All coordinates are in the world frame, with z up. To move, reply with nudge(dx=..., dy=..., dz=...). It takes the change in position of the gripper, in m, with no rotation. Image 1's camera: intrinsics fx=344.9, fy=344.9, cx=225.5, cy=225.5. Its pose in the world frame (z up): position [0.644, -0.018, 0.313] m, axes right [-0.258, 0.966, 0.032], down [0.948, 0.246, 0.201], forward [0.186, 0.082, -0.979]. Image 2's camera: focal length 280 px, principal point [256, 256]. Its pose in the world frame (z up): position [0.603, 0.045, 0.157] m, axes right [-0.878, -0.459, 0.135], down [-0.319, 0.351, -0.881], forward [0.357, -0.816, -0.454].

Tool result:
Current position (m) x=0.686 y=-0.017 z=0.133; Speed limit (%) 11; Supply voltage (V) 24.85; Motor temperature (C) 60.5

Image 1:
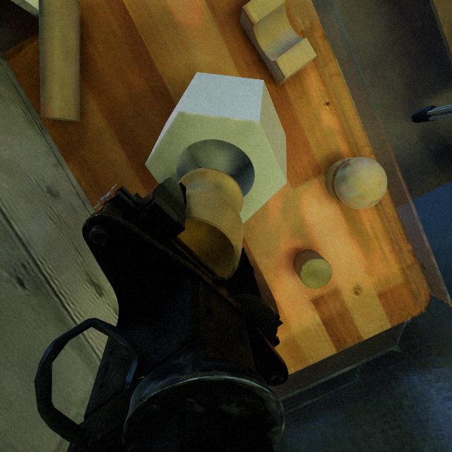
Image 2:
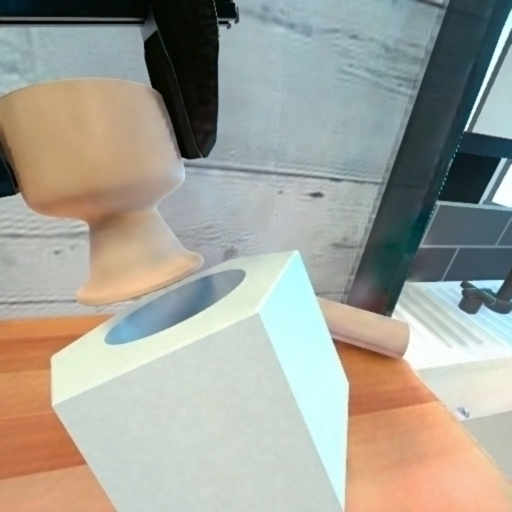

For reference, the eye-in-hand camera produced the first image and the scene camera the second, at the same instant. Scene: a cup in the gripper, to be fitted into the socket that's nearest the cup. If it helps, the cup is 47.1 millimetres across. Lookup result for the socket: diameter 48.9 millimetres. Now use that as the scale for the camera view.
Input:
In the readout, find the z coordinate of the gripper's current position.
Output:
0.133

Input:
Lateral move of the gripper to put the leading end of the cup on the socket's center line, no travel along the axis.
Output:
nudge(dx=-0.010, dy=0.000, dz=0.006)
